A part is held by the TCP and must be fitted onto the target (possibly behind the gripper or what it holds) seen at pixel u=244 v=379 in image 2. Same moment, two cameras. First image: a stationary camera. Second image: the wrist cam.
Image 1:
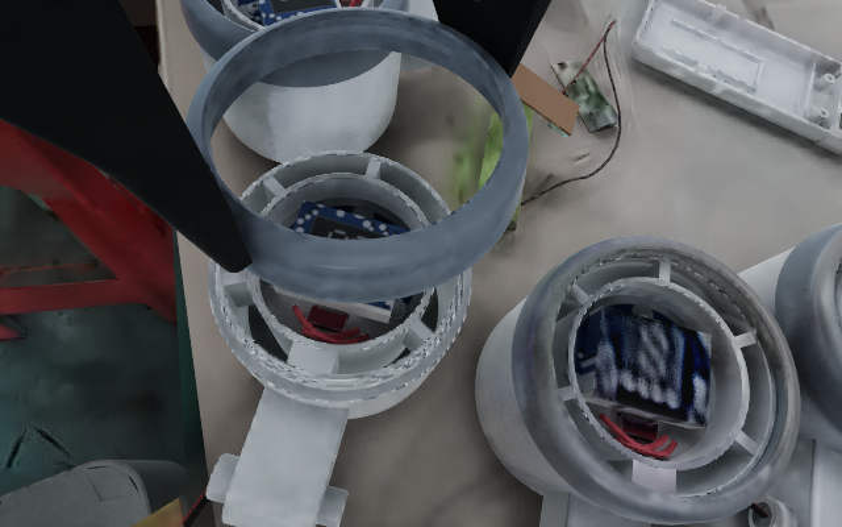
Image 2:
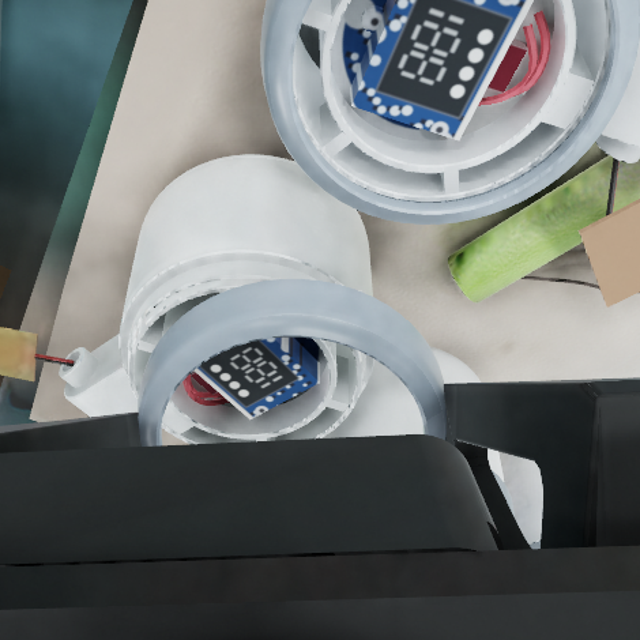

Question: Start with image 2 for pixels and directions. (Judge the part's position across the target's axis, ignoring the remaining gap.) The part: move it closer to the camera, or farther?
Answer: Farther

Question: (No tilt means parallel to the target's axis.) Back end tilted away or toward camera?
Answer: toward

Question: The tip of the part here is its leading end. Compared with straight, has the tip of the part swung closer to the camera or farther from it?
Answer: farther
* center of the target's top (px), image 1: (343, 255)
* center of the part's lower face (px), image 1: (362, 155)
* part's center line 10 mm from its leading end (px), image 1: (359, 117)
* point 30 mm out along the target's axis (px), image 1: (342, 183)
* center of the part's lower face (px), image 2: (291, 412)
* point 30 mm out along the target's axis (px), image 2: (238, 486)
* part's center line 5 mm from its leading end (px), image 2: (291, 427)
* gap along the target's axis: 17.8 mm
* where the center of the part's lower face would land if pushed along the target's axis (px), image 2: (291, 351)
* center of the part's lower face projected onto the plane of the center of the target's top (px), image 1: (360, 200)

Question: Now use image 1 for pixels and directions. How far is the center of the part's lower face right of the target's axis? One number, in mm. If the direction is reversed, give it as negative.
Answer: 3.3
